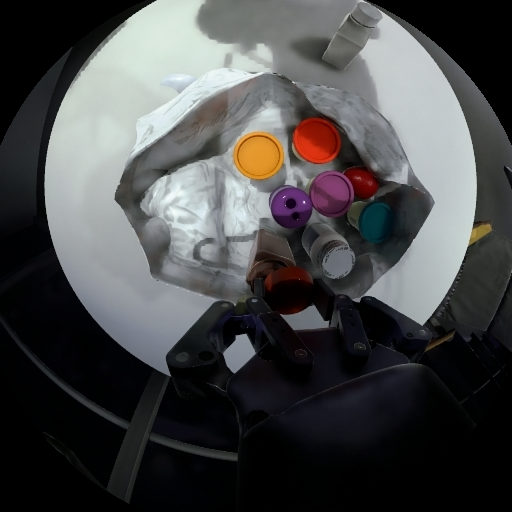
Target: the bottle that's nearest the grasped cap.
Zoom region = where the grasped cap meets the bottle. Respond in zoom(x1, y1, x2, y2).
zoom(210, 210, 350, 350)
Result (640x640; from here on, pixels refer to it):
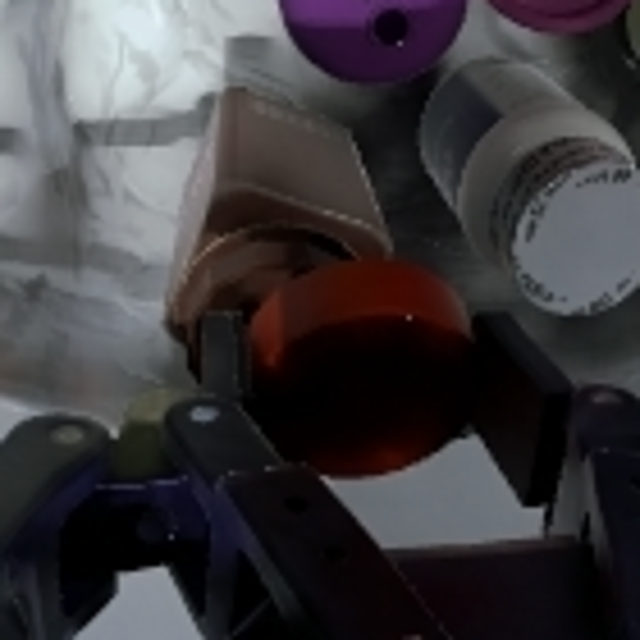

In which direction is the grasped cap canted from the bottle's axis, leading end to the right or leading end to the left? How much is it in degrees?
Left, 1 degree

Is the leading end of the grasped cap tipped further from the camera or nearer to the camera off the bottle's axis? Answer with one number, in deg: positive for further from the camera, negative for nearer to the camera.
-10

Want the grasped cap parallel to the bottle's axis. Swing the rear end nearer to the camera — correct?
Yes

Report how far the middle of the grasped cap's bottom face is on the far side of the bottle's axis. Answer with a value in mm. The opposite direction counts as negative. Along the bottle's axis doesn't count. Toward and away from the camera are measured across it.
-1.4

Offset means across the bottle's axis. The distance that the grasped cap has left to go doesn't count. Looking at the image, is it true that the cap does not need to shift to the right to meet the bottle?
Yes
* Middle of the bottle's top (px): (279, 348)
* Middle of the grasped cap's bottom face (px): (356, 350)
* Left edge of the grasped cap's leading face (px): (242, 368)
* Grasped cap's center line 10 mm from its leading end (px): (364, 387)
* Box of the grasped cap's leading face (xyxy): [240, 257, 468, 429]
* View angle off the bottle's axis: 32 degrees
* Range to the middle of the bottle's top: 17.4 cm
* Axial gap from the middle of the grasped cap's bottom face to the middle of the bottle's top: 7.1 mm
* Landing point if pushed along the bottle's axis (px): (352, 331)
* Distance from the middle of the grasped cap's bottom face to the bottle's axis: 14.7 mm
